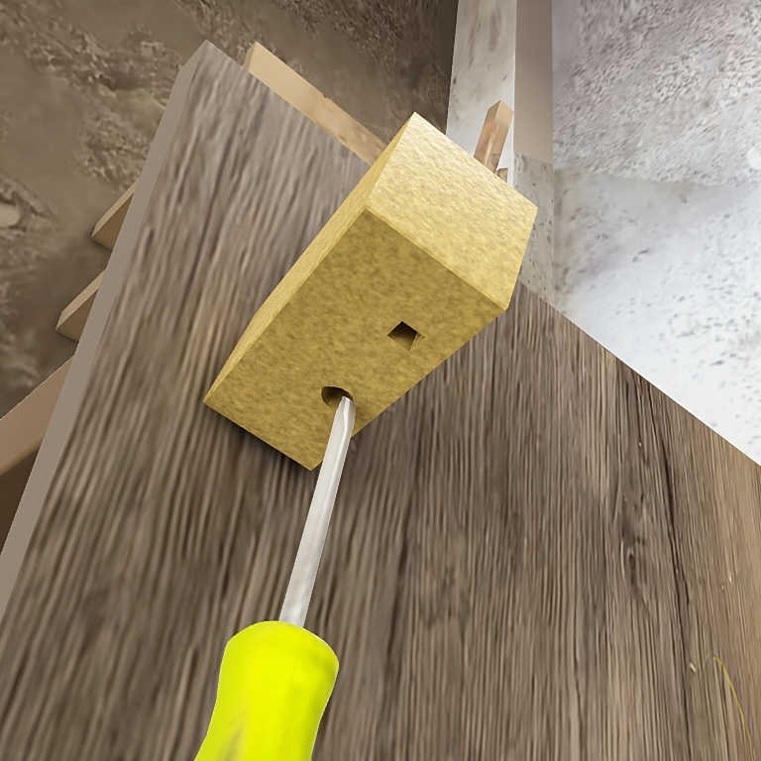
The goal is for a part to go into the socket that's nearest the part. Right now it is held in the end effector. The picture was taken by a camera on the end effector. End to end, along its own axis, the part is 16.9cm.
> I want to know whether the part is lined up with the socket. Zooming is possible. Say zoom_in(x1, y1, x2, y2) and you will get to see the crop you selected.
zoom_in(280, 390, 400, 510)
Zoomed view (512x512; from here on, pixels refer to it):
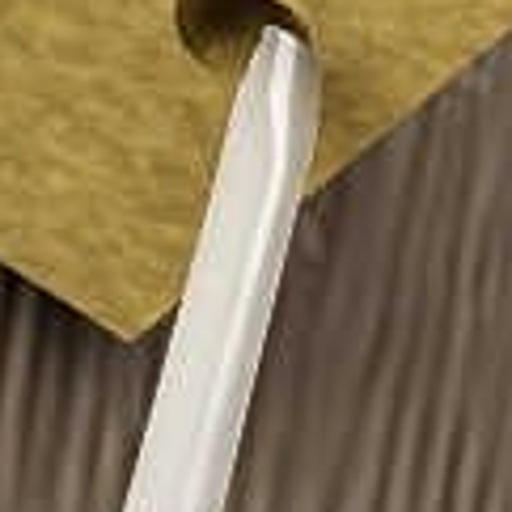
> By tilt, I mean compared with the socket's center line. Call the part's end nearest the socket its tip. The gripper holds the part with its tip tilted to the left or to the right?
The tip is tilted to the left.
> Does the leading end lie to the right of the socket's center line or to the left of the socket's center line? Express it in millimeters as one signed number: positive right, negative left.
3.1
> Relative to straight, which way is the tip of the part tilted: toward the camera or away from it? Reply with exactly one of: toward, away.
away
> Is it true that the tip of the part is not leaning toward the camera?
Yes
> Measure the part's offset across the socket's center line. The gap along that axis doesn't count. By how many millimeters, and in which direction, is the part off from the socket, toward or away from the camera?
2.2 mm toward the camera
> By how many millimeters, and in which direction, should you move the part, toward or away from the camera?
2.2 mm away from the camera
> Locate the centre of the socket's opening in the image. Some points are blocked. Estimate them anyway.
x=244, y=36
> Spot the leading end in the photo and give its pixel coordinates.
x=295, y=46
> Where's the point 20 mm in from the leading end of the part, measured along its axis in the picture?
x=236, y=270
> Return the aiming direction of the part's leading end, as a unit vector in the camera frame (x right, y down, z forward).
[0.14, -0.62, 0.77]
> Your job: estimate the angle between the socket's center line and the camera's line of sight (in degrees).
52 degrees
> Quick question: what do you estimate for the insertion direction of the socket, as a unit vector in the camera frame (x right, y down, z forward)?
[0.29, -0.71, 0.64]
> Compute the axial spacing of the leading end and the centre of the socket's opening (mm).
0.8 mm
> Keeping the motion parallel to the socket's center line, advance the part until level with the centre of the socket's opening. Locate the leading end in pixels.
x=299, y=37
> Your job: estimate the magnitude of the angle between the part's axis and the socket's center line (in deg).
12 degrees
